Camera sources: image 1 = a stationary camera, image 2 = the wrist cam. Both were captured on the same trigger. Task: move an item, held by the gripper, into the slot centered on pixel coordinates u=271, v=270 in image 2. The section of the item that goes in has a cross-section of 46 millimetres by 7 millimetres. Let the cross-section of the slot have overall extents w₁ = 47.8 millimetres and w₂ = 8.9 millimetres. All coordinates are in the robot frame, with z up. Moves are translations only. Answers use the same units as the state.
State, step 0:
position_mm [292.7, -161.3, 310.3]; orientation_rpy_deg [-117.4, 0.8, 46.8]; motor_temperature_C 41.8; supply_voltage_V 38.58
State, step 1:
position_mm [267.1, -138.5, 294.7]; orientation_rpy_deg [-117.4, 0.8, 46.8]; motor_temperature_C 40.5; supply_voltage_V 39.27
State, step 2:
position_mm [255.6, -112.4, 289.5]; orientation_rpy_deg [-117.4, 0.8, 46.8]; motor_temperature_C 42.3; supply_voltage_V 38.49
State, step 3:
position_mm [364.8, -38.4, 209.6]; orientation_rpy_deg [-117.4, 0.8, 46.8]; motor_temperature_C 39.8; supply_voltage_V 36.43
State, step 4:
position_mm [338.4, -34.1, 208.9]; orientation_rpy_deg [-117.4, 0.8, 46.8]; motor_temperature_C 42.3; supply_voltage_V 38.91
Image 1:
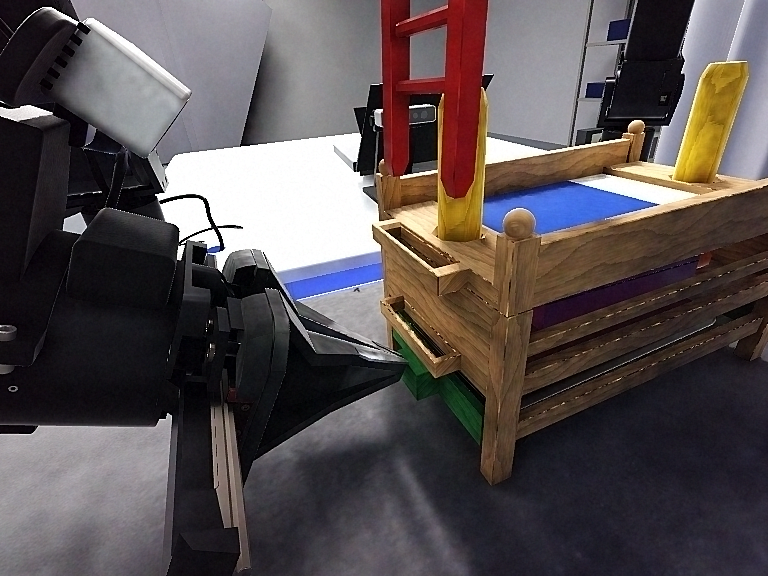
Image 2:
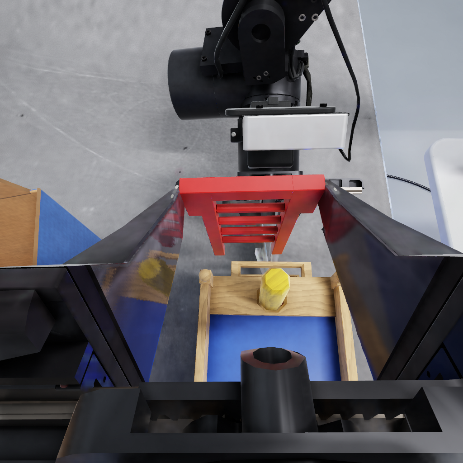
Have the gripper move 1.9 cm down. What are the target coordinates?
[338.4, -34.1, 189.9]
